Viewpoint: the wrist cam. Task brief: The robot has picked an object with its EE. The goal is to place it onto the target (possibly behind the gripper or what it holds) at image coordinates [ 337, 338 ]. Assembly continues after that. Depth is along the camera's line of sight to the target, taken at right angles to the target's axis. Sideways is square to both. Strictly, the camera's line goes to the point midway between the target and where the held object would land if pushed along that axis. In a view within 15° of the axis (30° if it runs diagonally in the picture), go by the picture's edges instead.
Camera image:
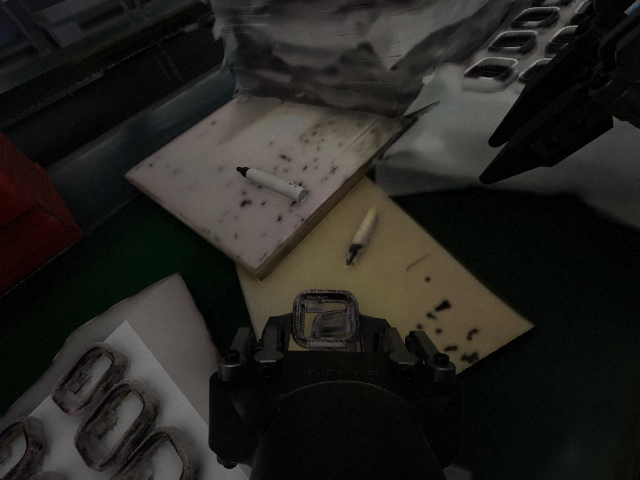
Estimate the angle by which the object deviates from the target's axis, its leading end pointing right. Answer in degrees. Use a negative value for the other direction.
-14
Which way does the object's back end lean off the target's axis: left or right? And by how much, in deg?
14° right
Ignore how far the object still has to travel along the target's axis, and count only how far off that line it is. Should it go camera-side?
Yes.
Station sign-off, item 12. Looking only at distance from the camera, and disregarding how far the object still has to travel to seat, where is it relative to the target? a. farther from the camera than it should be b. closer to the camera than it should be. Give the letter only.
a
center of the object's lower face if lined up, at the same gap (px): x=334, y=332
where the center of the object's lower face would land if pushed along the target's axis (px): x=328, y=327
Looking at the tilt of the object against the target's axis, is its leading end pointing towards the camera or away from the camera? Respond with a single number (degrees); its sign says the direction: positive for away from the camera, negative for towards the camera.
8
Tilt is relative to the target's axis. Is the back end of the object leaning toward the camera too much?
Yes
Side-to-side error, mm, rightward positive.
-1.5 mm
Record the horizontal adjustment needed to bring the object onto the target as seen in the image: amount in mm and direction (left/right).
1.5 mm right
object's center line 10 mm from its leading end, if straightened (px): x=322, y=315
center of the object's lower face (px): x=325, y=321
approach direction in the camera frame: [0.25, 0.63, 0.73]
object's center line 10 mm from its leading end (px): x=326, y=315
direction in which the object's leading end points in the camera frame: [-0.03, 0.64, 0.77]
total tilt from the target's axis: 16°
